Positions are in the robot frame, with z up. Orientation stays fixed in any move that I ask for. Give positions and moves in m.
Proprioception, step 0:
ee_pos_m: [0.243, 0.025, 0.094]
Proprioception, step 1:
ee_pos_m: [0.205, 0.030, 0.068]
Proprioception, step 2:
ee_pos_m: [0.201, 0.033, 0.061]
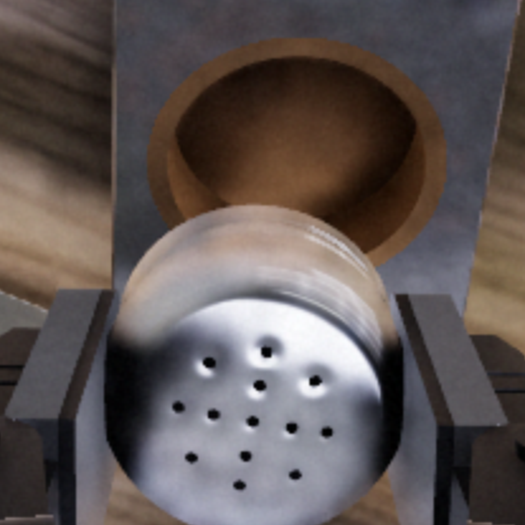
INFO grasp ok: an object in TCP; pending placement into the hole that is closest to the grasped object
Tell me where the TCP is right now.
[0.201, 0.033, 0.061]

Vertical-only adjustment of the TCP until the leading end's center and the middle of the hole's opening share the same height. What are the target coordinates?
[0.201, 0.033, 0.034]
